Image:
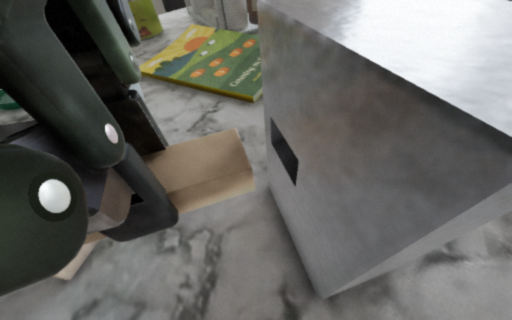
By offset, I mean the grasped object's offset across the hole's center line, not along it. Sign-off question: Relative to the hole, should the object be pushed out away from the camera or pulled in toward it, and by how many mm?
In toward the camera, 6.4 mm

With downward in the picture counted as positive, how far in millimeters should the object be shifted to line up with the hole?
+1.4 mm

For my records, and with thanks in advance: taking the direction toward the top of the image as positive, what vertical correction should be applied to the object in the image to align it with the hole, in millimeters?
-1.4 mm

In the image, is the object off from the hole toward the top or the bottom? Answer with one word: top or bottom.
top
